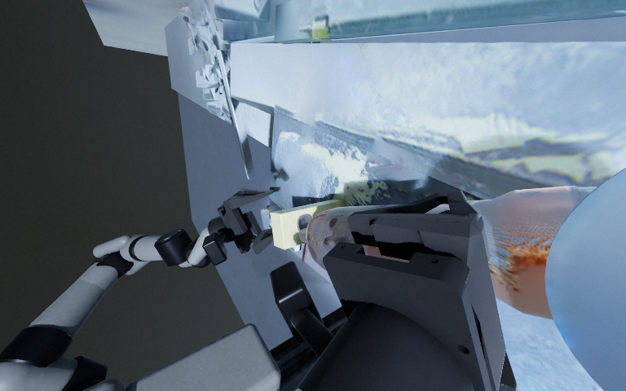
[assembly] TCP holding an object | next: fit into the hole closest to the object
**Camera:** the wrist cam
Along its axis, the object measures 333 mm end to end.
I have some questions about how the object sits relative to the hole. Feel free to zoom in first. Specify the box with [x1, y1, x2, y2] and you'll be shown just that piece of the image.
[260, 180, 360, 280]
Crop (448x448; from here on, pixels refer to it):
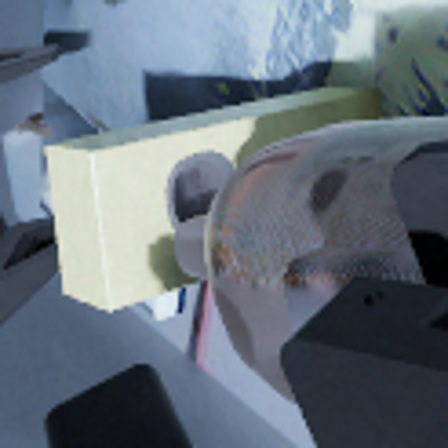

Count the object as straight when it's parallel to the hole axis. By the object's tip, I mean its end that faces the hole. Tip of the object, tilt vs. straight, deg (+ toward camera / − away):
4.4°

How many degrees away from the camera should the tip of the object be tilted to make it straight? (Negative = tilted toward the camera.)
4.4°

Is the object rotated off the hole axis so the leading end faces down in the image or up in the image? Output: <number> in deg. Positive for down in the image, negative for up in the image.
7.0

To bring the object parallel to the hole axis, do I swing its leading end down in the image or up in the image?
up

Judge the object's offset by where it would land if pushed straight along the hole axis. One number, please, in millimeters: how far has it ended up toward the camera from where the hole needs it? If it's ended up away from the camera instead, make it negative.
+6.0 mm

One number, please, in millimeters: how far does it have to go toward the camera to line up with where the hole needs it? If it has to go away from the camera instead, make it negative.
-6.0 mm

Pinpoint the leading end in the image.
(197, 245)

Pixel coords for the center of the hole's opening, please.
(202, 195)

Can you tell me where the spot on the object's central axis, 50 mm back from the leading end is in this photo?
(329, 253)

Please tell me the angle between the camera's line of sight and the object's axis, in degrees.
40.7°

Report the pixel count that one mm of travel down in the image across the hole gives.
3.4

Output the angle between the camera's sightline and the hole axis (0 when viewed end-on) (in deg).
35.8°

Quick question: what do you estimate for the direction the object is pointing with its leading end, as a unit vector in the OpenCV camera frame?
[-0.68, 0.09, 0.73]

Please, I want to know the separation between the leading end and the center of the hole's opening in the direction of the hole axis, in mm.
11.0 mm

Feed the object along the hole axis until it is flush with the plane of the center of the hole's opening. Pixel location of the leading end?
(175, 239)

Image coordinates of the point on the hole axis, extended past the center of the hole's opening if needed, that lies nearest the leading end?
(224, 199)
